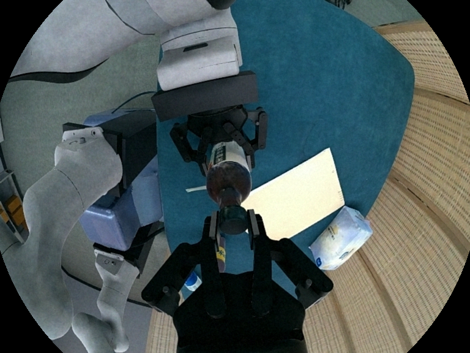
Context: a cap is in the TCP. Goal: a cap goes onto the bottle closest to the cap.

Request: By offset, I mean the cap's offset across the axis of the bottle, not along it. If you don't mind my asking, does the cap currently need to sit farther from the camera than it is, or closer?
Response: farther
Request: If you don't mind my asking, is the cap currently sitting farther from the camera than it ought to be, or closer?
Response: closer
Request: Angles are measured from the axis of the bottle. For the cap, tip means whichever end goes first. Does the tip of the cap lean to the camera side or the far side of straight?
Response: It leans to the camera side, by 10°.
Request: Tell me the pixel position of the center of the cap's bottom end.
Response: [232, 213]
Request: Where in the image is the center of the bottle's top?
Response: [229, 207]
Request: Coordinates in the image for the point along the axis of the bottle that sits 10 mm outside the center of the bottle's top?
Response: [229, 213]
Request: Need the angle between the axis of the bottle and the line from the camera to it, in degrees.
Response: 39
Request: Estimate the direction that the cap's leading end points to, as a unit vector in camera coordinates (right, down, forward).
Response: [-0.06, -0.63, 0.77]
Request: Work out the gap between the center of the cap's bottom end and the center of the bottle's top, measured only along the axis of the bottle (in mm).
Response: 15.3
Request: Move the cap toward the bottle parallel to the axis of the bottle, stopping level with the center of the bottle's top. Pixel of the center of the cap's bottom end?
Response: [232, 204]
